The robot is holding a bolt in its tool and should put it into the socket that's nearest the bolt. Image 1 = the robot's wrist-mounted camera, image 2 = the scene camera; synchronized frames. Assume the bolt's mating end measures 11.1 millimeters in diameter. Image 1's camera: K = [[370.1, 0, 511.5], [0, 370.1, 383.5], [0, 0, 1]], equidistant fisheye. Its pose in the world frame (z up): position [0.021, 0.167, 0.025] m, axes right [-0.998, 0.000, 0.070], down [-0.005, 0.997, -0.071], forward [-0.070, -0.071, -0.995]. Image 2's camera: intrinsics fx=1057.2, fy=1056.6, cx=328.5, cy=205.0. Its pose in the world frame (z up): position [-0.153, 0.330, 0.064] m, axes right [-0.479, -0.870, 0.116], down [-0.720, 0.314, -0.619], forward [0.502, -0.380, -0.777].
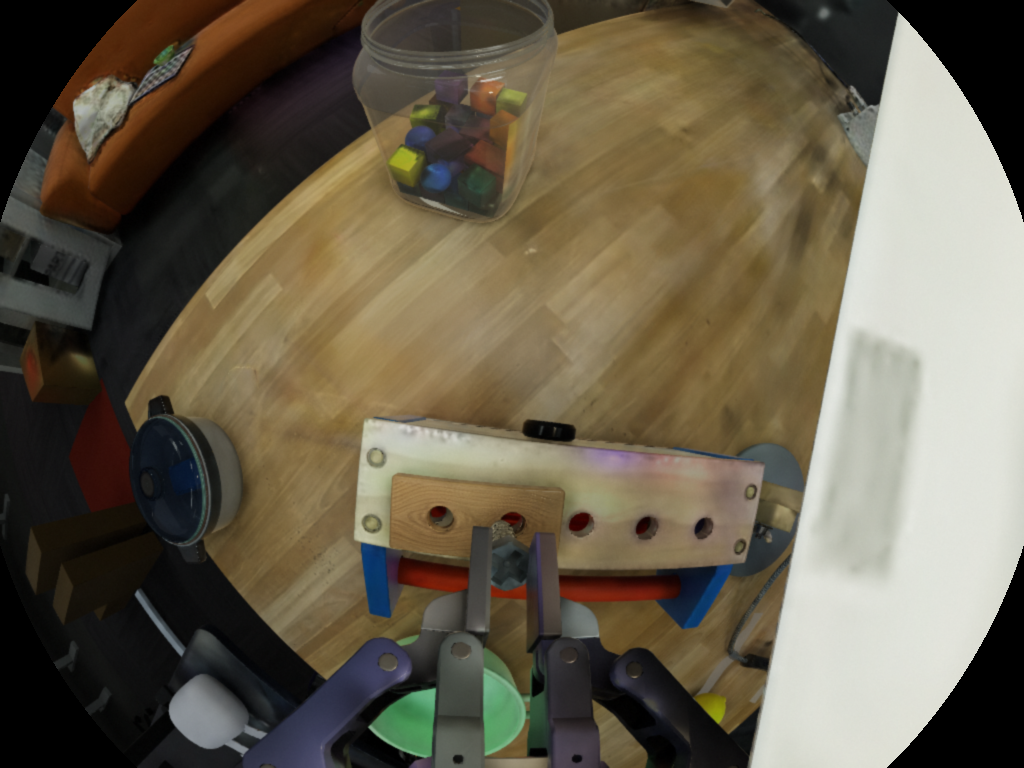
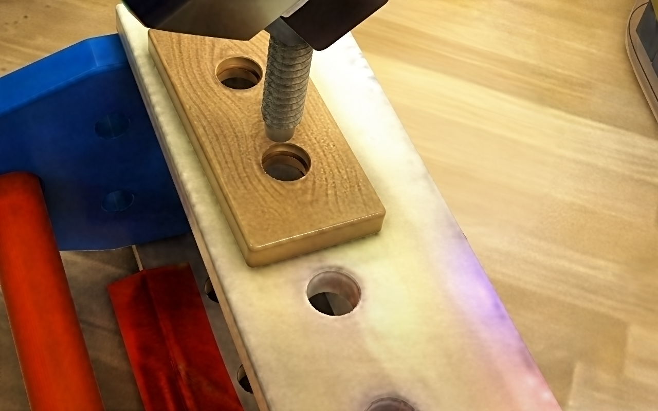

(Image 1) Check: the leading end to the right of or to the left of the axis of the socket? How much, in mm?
6 mm left
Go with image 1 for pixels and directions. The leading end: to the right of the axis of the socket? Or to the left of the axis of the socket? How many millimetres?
6 mm left
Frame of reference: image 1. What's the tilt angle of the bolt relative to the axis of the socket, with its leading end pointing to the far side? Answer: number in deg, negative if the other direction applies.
1
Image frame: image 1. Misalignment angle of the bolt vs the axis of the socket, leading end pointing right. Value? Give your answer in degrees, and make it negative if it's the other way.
-1
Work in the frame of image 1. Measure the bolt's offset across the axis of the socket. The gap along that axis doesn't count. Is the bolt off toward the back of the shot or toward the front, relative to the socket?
Toward the front
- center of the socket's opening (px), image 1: (512, 525)
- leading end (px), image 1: (500, 527)
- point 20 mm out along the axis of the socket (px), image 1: (515, 538)
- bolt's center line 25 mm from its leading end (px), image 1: (503, 544)
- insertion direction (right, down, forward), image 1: [-0.07, 0.07, 1.00]
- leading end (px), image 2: (278, 132)
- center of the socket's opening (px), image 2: (285, 161)
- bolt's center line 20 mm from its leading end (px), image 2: (286, 81)
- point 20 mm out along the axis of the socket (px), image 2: (292, 112)
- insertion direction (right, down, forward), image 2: [-0.12, 0.62, 0.78]
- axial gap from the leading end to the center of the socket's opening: 5 mm
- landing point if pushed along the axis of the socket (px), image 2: (277, 145)
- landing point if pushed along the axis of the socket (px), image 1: (500, 524)
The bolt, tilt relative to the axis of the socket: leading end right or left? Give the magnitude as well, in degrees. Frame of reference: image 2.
1 degree left
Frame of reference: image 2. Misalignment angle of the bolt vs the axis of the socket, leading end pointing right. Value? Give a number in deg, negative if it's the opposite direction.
-1
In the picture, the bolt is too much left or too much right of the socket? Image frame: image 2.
Too much left
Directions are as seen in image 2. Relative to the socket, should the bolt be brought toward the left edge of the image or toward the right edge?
It should be brought toward the right edge.
